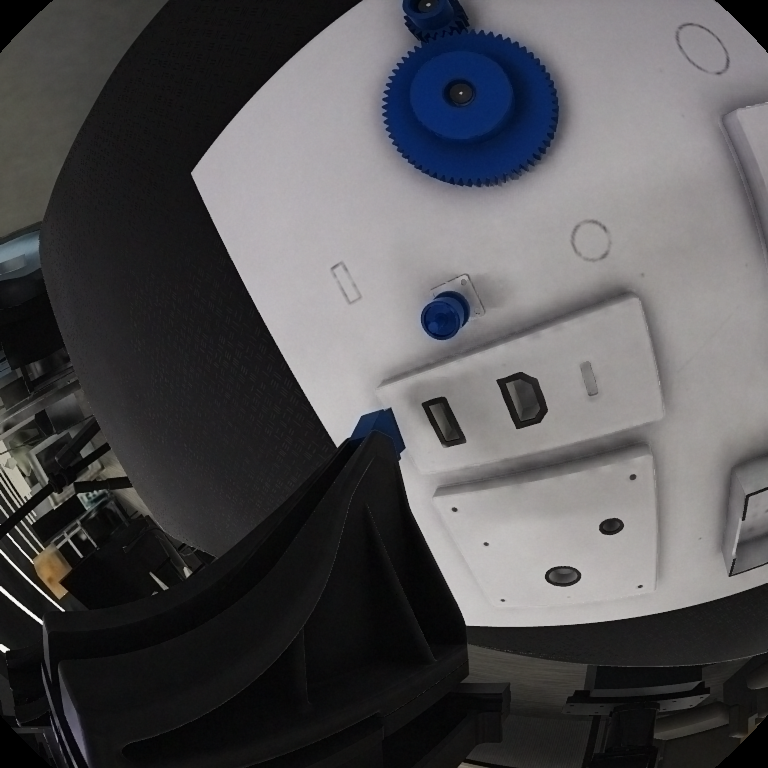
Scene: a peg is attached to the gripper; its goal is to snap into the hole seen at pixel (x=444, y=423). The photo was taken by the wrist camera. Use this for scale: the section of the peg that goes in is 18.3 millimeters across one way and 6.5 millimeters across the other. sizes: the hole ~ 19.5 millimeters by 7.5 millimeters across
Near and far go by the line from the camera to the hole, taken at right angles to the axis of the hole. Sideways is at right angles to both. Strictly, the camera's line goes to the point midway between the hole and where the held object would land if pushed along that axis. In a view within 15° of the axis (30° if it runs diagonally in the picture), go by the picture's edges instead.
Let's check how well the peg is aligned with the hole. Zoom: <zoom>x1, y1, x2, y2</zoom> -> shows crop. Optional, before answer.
<zoom>320, 290, 500, 470</zoom>
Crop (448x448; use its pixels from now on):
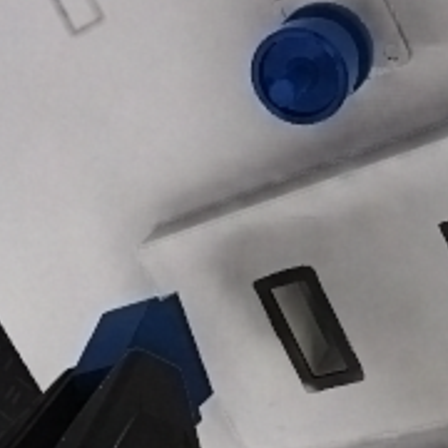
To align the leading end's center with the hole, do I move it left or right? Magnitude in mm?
17 mm right
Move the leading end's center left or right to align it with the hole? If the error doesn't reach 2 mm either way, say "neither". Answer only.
Right
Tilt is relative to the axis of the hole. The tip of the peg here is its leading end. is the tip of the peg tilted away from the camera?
yes
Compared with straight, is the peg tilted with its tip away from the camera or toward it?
It's tilted with its tip away from the camera.
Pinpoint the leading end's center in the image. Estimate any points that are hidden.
[179, 347]
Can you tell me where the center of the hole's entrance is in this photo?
[309, 331]
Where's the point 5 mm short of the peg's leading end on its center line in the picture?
[167, 356]
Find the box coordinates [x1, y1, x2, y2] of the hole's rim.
[267, 279, 349, 379]
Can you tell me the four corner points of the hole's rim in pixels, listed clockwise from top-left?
[267, 289], [304, 279], [349, 371], [312, 379]
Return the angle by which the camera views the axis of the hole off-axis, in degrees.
36.3
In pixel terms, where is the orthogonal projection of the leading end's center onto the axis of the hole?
[283, 378]
